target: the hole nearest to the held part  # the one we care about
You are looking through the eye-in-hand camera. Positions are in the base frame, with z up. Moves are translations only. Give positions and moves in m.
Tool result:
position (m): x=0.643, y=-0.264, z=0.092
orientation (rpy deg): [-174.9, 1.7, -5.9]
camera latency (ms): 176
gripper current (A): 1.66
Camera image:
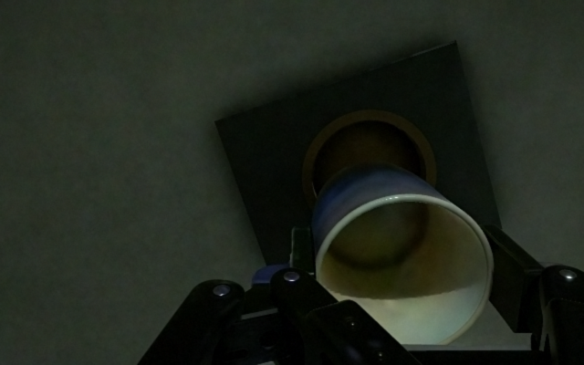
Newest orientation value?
[-174.9, 1.7, -5.9]
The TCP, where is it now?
x=0.643, y=-0.264, z=0.092
